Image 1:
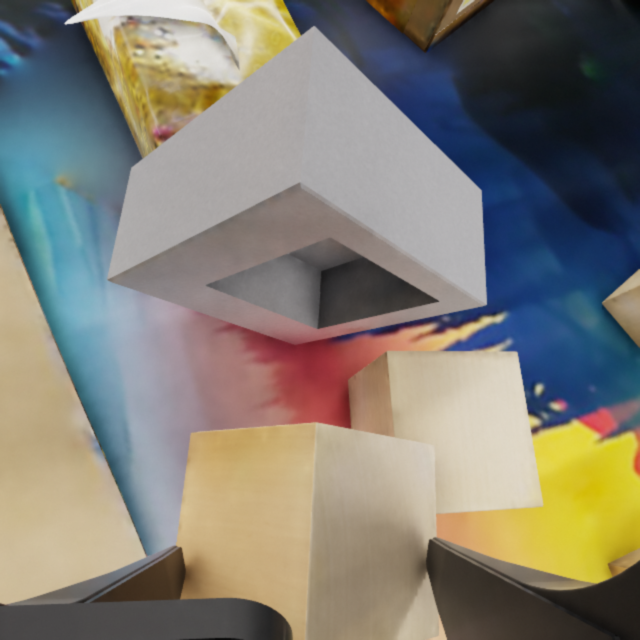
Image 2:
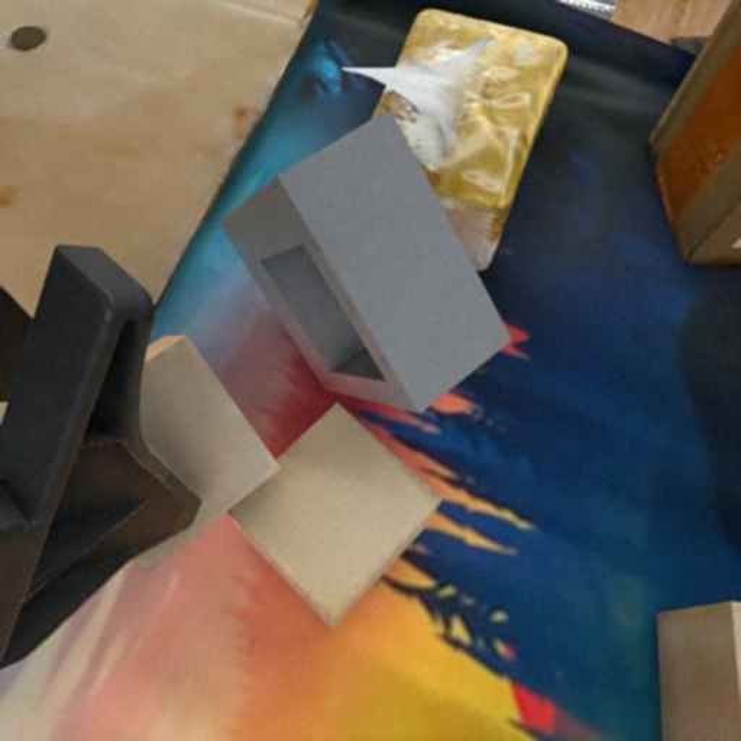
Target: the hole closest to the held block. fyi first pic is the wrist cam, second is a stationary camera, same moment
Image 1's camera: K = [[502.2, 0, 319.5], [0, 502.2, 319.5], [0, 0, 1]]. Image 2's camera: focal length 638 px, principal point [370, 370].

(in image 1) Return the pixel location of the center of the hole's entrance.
[322, 293]
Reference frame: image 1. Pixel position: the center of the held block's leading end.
[312, 438]
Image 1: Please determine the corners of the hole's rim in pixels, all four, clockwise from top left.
[204, 285], [330, 237], [440, 301], [317, 329]
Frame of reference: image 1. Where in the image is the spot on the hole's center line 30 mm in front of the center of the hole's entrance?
[317, 374]
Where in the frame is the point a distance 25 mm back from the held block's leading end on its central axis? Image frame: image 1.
[308, 517]
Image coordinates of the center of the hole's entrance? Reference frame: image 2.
[318, 316]
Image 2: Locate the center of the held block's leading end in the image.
[218, 397]
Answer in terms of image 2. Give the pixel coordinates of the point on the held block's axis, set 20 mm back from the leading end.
[175, 427]
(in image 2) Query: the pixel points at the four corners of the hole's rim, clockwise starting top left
[259, 260], [303, 243], [387, 382], [330, 371]
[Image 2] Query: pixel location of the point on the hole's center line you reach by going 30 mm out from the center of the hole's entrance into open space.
[258, 358]
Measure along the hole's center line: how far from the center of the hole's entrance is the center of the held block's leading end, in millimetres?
51 mm
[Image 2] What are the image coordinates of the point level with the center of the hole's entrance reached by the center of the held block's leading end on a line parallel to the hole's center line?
[320, 325]
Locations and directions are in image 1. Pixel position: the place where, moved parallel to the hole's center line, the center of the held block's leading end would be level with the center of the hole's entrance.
[321, 299]
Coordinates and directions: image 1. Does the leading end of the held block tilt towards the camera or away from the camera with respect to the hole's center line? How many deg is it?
0.4° away
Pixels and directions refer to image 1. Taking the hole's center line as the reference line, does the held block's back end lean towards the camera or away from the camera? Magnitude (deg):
0.4° towards
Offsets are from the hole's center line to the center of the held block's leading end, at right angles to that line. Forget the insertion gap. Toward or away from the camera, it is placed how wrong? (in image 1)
Too far away from the camera
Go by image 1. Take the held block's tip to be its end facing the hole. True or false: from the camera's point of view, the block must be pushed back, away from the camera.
False
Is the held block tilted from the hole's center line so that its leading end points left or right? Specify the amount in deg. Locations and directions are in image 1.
0.8° left
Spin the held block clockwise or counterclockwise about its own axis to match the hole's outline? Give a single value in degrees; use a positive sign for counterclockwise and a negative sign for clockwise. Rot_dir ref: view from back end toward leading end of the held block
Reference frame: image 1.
-0.5
